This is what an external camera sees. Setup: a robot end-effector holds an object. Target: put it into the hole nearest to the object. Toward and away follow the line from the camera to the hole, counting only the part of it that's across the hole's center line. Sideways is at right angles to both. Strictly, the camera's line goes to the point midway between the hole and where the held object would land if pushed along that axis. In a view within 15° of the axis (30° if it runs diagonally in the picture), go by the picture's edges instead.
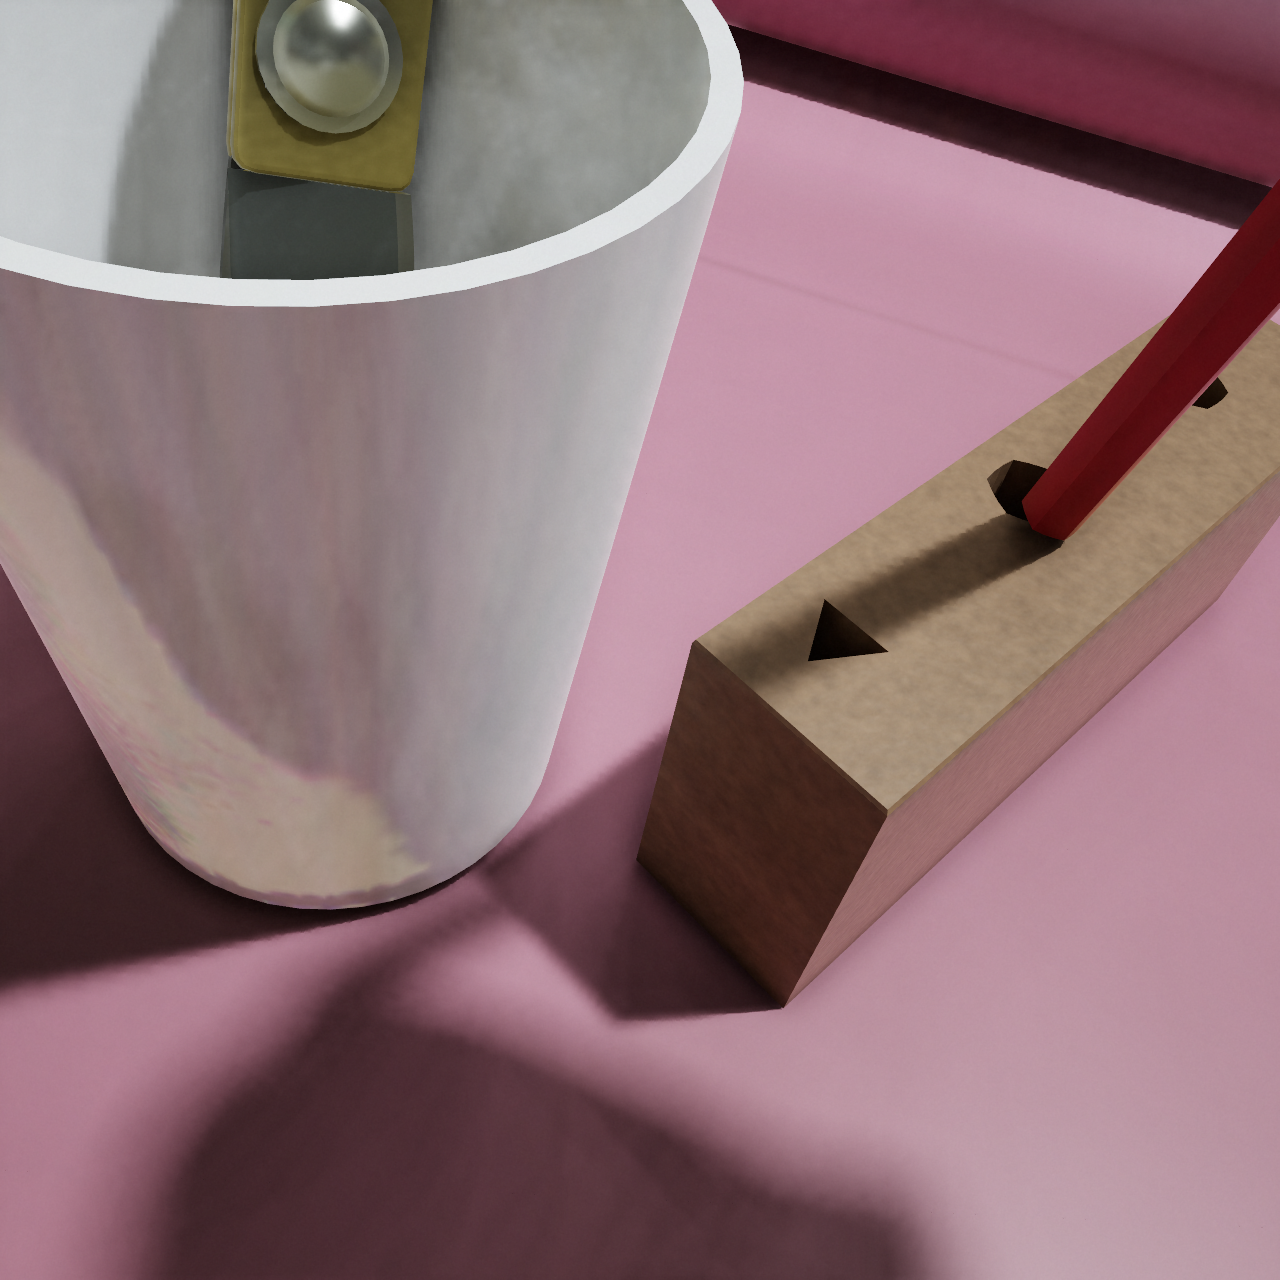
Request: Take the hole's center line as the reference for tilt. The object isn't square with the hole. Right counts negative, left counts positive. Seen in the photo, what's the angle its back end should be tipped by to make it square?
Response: 8°
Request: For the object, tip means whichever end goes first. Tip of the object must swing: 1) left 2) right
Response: 2
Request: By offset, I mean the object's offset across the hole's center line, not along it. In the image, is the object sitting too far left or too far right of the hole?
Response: Right
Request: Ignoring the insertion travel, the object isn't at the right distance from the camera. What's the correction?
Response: Move it farther from the camera.
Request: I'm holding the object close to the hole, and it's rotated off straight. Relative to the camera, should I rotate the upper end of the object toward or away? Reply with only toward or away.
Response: away
